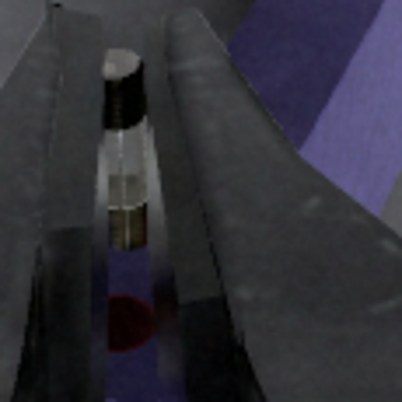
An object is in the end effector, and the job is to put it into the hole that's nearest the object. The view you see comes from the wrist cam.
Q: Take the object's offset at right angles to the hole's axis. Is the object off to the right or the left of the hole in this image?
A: The right
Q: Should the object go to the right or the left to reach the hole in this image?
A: The left
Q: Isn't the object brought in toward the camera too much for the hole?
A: No
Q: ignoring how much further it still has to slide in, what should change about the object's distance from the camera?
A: make it closer
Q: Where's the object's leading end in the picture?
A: (126, 235)
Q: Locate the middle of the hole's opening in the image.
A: (117, 323)
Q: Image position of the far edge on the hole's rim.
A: (114, 297)
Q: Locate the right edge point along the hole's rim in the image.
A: (153, 320)
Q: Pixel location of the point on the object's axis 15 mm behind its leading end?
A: (116, 105)
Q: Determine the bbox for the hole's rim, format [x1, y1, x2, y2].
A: [80, 297, 153, 350]
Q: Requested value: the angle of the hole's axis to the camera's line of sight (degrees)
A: 45 deg
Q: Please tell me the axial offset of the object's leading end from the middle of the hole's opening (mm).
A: 7.9 mm
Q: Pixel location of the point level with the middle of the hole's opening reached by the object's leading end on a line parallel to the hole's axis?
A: (131, 297)
